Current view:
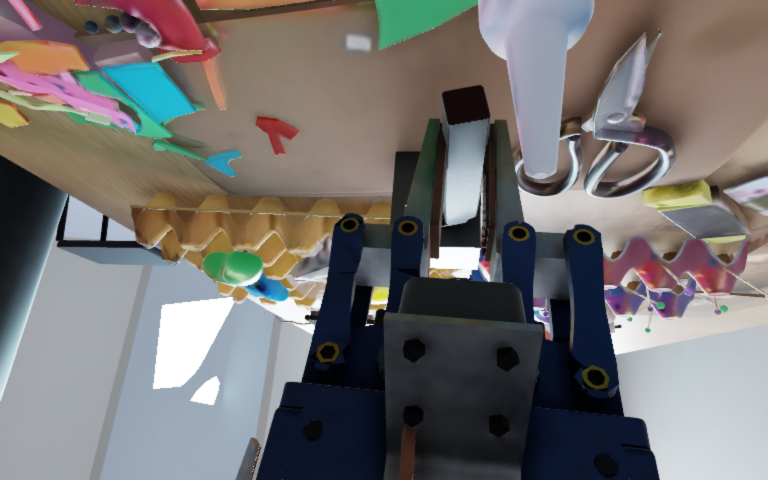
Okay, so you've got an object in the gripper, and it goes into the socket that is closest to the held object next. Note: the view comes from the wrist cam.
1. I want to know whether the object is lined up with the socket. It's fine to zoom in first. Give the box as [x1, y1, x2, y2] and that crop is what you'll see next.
[350, 90, 510, 250]
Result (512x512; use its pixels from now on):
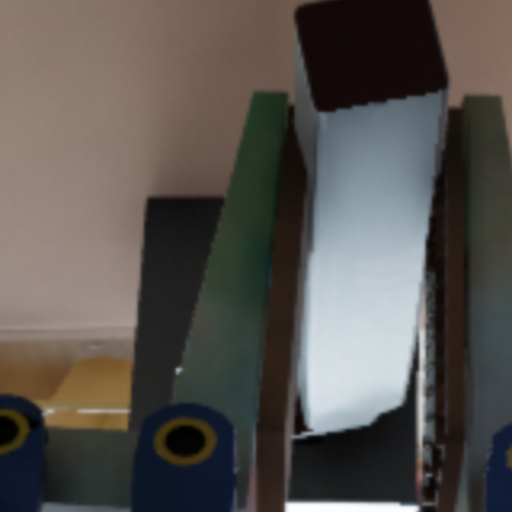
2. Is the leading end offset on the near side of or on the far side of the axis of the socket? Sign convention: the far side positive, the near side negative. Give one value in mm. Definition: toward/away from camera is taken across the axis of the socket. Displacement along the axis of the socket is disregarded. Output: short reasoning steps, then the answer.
Leading end at [329, 403], socket at [248, 406]
Gap along the axis ≈ 3.0 mm
Pushed straight in, it lands at [329, 409]
Its miss has a component of 10.8 px to the near side
Scale that way ≈ 4.84 px/mm
Offset = 10.8 / 4.84 = 2.2 mm
=> -2.2
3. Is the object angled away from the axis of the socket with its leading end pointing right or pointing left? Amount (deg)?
Left, 1 degree
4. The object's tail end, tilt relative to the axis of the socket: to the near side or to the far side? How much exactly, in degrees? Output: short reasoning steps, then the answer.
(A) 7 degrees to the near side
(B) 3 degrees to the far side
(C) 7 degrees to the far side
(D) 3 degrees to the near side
If it were straight, the object would be seen about 23° from end-on
It's seen about 16° from end-on
Its tail end leans 23 - 16 = 7° to the near side, so its leading end points to the far side
=> A
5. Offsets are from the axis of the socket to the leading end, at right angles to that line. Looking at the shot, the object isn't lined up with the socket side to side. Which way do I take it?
Left
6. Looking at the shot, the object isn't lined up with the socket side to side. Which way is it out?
Right
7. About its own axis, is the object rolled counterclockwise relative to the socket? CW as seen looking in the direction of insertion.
Yes
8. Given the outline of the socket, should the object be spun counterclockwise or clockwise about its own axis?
Clockwise
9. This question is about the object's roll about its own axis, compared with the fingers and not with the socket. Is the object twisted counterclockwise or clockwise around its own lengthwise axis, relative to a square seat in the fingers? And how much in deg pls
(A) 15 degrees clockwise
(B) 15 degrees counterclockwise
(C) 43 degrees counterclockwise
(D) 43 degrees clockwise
B
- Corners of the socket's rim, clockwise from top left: [174, 367], [327, 369], [324, 446], [169, 443]
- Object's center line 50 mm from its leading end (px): [333, 312]
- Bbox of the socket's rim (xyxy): [169, 367, 327, 446]
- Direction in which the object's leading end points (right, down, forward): [0.13, 0.23, 0.96]
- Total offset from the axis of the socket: 15.4 mm
